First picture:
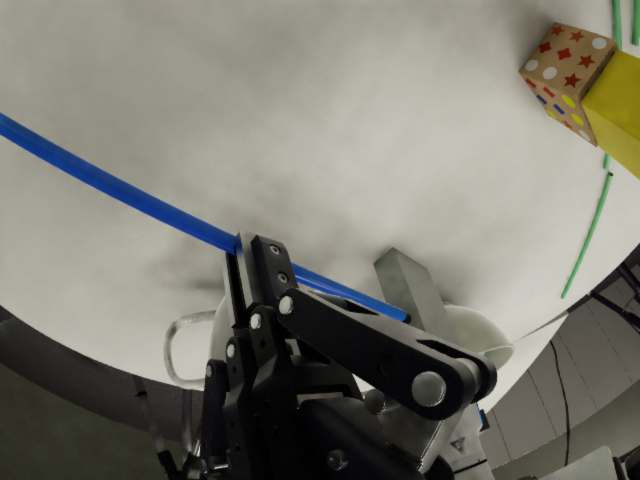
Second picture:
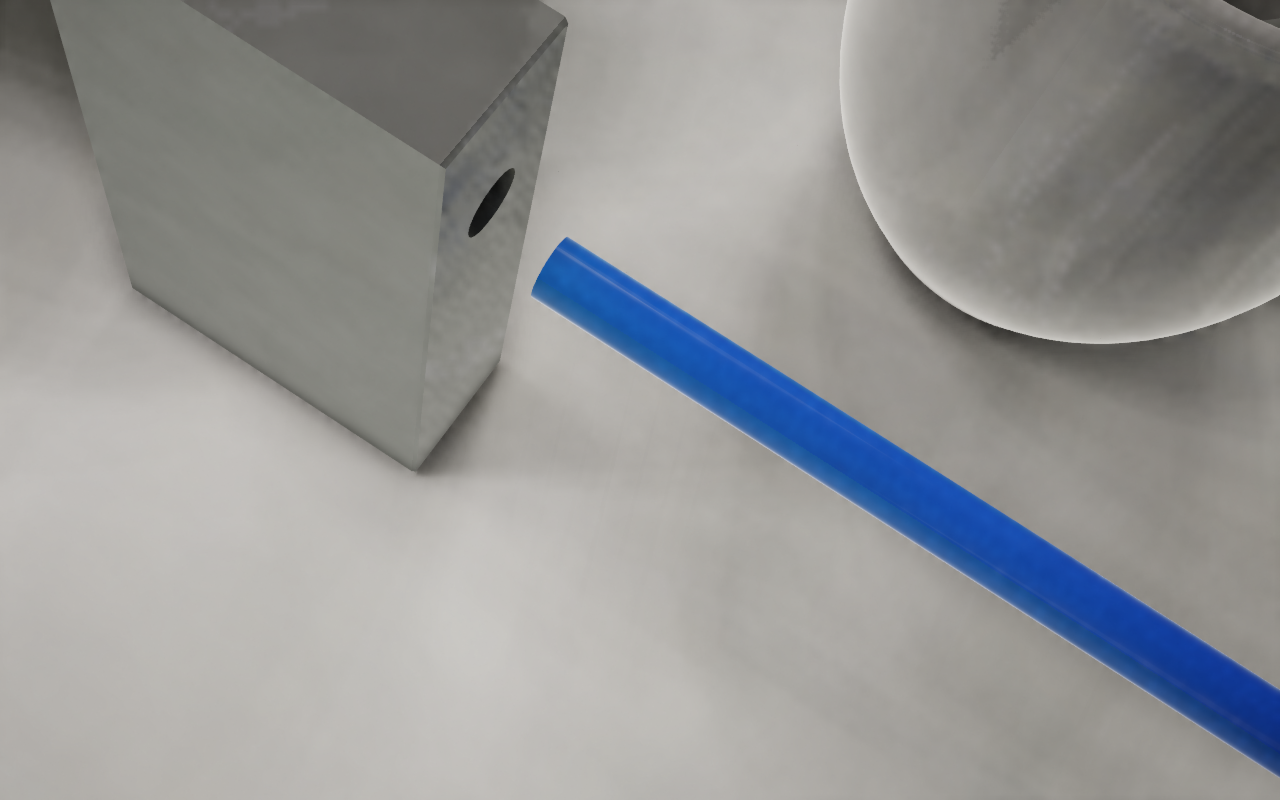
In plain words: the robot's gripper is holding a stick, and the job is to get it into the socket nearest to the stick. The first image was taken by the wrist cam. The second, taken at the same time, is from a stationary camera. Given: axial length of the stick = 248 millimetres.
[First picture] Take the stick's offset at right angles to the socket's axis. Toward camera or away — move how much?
3.6 mm away from the camera.

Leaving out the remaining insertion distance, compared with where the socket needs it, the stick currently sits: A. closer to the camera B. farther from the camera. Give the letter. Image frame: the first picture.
A

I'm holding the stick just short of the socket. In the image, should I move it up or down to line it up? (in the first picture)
down

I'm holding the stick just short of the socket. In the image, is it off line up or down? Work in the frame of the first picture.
up

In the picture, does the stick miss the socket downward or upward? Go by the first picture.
It misses upward in the picture.
